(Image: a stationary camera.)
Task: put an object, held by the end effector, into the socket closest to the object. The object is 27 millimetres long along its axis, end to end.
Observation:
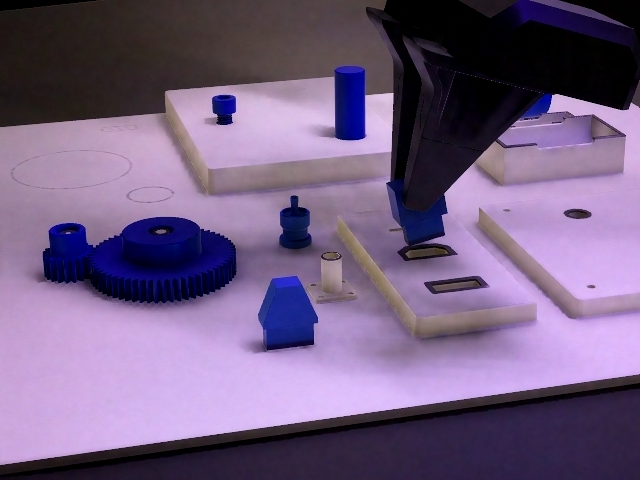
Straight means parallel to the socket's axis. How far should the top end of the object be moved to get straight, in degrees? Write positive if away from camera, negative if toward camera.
+3.4°
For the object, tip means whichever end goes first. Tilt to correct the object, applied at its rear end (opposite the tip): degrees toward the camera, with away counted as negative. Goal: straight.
-3.4°
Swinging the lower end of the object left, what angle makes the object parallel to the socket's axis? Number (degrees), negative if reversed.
10.3
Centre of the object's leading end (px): [424, 237]
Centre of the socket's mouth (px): [425, 251]
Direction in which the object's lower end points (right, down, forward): [0.20, 0.89, 0.41]
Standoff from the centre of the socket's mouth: 0.6 cm
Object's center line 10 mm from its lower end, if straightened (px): [424, 215]
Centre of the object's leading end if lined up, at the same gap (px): [426, 237]
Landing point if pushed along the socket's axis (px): [424, 251]
